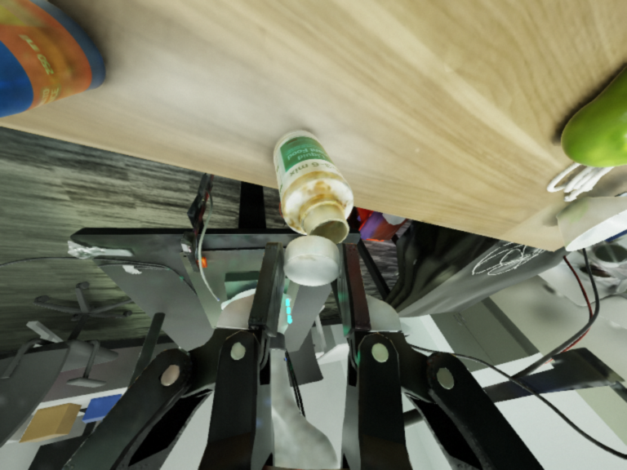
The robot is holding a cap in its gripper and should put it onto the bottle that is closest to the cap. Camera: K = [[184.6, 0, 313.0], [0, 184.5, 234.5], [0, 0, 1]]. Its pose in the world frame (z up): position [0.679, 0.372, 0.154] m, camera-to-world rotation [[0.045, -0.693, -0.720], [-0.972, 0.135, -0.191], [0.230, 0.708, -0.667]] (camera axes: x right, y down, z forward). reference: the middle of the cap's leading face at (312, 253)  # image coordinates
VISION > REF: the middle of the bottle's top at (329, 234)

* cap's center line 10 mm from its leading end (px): (311, 270)
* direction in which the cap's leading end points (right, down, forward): [0.03, -0.71, 0.70]
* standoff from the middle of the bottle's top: 4.4 mm
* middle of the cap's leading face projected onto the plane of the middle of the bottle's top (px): (310, 246)

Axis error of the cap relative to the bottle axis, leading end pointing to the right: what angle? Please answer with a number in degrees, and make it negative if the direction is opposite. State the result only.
14

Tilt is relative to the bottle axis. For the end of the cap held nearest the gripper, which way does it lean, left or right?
left

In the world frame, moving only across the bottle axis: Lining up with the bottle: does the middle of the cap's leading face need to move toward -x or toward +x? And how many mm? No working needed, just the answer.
7.2 mm +x

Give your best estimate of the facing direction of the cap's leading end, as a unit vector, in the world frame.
[-0.01, -0.26, -0.97]

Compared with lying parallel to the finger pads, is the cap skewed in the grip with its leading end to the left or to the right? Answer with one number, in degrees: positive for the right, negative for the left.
1

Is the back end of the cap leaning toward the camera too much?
Yes

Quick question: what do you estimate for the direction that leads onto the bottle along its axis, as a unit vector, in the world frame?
[0.00, 0.00, -1.00]

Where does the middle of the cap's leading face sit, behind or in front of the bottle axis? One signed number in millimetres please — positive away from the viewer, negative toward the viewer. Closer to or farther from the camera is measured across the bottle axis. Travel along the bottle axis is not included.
4.2

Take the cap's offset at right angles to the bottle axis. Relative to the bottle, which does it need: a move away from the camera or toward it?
toward
